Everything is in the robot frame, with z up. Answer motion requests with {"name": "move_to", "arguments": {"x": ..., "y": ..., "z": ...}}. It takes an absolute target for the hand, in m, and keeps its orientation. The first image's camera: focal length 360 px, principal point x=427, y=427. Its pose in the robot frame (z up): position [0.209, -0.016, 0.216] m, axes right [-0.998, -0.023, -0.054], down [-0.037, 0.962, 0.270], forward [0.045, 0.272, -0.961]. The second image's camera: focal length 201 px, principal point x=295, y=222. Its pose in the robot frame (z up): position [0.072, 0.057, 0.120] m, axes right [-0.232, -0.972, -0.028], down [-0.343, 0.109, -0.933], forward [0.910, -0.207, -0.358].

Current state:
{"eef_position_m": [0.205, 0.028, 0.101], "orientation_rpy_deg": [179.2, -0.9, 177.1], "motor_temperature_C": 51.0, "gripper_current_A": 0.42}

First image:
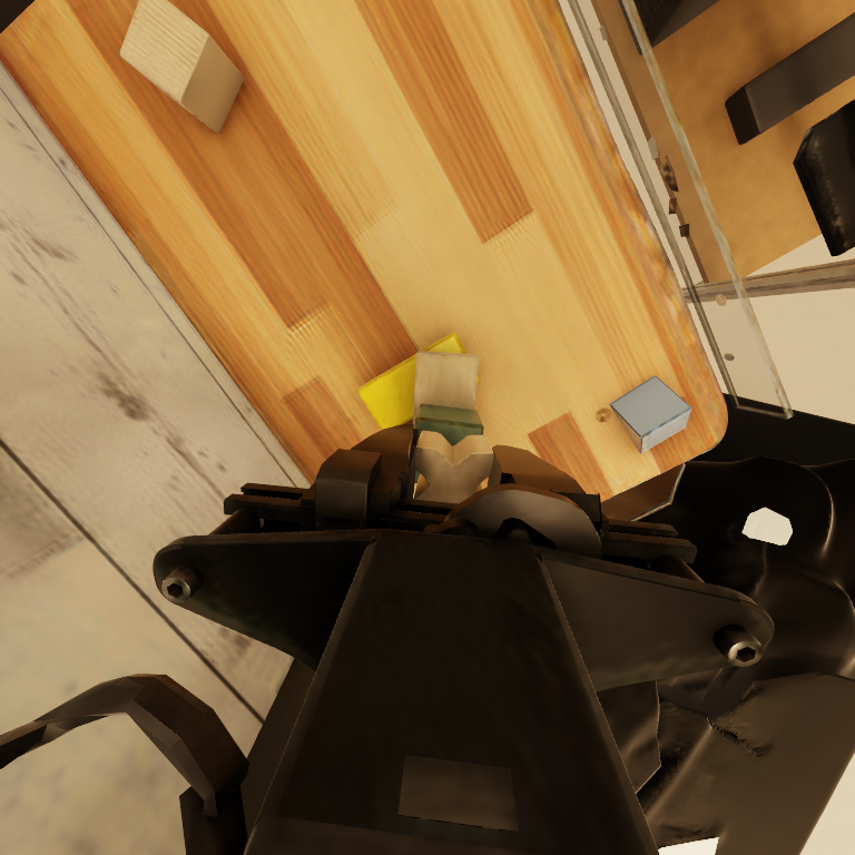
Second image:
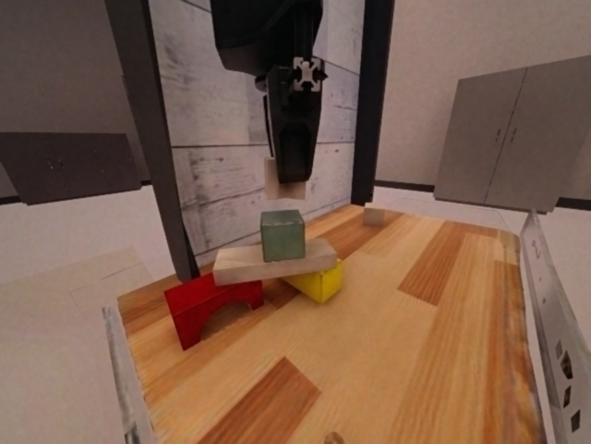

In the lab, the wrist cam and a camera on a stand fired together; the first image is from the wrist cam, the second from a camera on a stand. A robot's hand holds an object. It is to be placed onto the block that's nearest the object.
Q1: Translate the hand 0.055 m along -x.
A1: {"name": "move_to", "arguments": {"x": 0.150, "y": 0.028, "z": 0.101}}

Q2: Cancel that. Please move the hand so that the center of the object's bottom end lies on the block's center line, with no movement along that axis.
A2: {"name": "move_to", "arguments": {"x": 0.207, "y": 0.030, "z": 0.101}}
